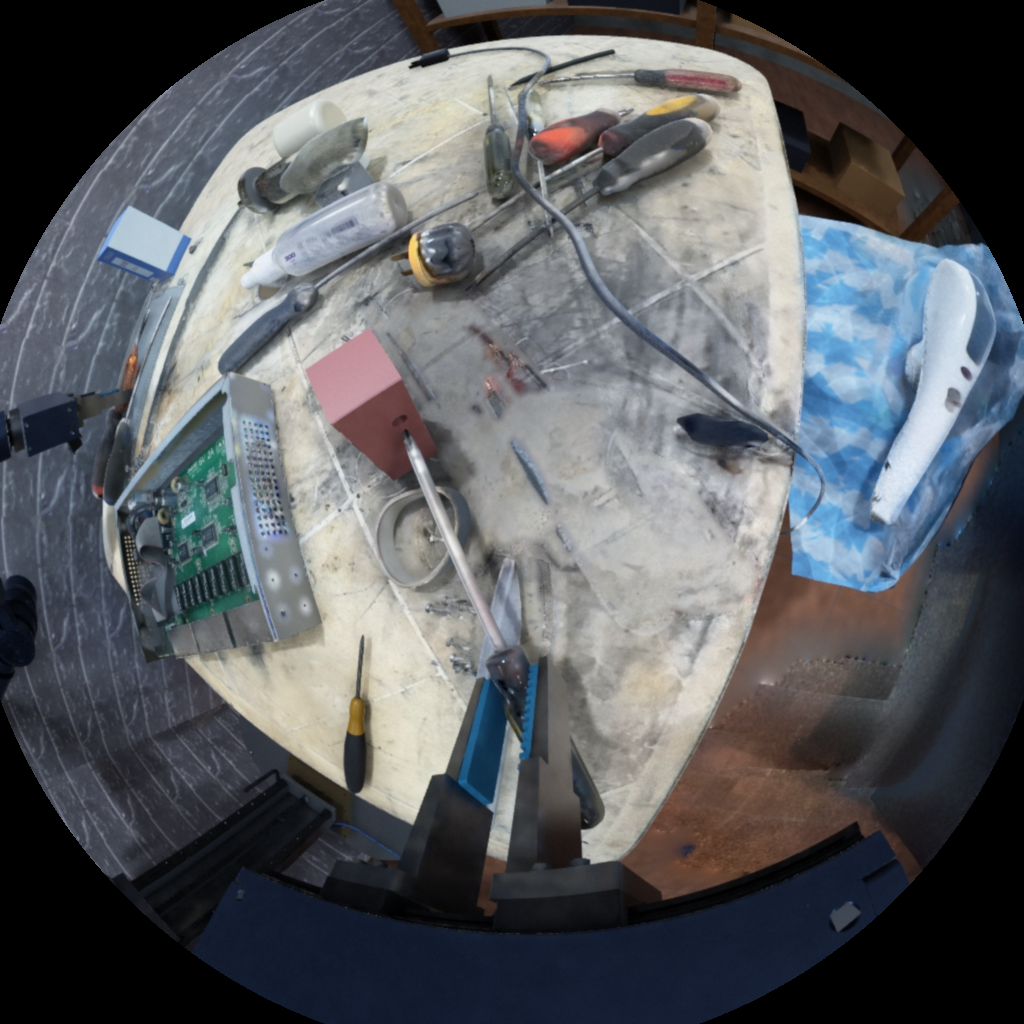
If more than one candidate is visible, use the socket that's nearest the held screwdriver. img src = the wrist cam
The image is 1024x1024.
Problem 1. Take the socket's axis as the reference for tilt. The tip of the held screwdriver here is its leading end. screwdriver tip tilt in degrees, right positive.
9
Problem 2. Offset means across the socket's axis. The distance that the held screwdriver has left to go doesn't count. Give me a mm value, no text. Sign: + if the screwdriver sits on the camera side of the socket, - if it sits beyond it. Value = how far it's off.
-7
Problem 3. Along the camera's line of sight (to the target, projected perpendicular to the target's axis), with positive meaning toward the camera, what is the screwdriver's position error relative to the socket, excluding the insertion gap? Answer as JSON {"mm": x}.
{"mm": -7}
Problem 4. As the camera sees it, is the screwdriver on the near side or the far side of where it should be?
the far side
